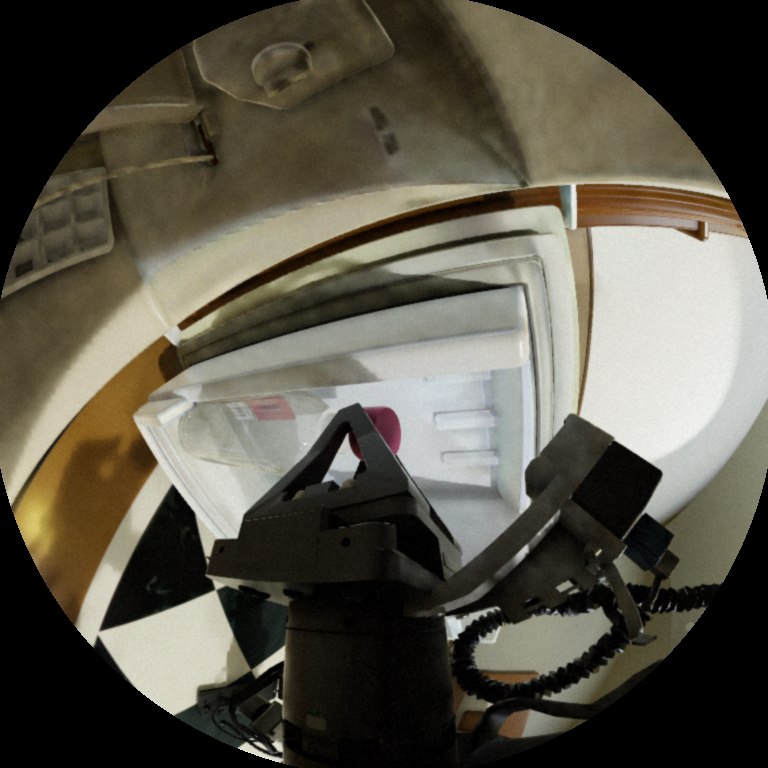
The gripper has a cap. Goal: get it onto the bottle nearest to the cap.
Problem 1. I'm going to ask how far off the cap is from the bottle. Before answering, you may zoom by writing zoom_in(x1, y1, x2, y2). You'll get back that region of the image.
zoom_in(310, 370, 430, 490)
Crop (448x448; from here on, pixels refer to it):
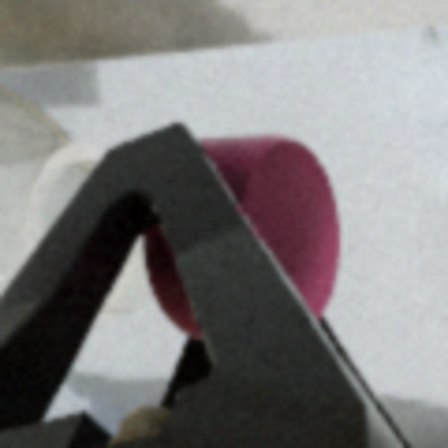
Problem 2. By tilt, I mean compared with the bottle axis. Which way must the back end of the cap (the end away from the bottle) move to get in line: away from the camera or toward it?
Away from the camera
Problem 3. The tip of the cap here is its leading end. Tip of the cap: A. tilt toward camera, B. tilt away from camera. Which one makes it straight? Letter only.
A
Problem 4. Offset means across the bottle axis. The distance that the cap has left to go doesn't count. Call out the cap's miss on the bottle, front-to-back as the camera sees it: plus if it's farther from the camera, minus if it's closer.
-2.0 mm
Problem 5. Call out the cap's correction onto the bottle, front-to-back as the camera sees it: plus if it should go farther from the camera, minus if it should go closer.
+2.0 mm
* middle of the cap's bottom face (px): (204, 239)
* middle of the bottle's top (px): (128, 237)
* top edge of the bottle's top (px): (127, 159)
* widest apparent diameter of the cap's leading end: 200 px
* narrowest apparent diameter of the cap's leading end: 118 px
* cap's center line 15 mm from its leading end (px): (288, 237)
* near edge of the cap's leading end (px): (140, 240)
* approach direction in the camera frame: [-0.90, 0.10, 0.41]
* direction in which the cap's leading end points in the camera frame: [-0.85, 0.11, 0.51]
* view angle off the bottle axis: 57 degrees
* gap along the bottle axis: 15.3 mm
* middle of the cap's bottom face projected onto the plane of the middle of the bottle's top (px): (121, 240)
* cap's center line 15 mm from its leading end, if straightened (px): (293, 237)
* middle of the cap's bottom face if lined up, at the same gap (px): (210, 236)
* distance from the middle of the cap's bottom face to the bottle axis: 2.1 mm
